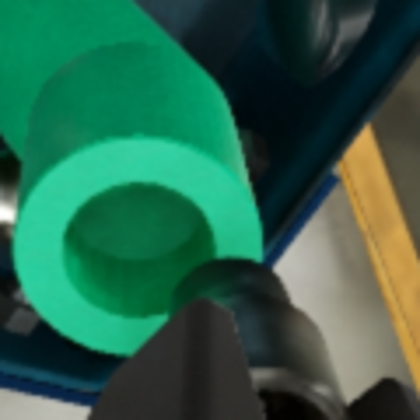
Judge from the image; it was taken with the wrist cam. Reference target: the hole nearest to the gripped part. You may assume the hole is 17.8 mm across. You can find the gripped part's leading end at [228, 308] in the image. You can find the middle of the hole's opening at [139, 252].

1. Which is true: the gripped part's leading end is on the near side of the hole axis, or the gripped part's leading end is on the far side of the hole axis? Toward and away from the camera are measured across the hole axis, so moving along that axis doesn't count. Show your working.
Leading end at [228, 308], hole at [139, 252]
Gap along the axis ≈ 19.6 mm
Pushed straight in, it lands at [213, 224]
Its miss has a component of 19.0 px to the near side
Scale that way ≈ 7.63 px/mm
Offset = 19.0 / 7.63 = 2.5 mm
So: Near side
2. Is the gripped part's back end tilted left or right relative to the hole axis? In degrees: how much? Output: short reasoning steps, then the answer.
Leading end at [228, 308]
10 mm back along its center line: [240, 359]
If it were straight, that would be at [238, 360]
The difference has a component of 1.8 px right
At about 10.45 px/mm, that's 1.8 / 10.45 = 0.2 mm
Its back end leans asin(0.2 / 10) = 1° that way, so its leading end points left
So: Right, 1 degree
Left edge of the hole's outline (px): [61, 261]
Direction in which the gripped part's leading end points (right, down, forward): [-0.17, -0.47, 0.87]
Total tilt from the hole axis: 1 degree
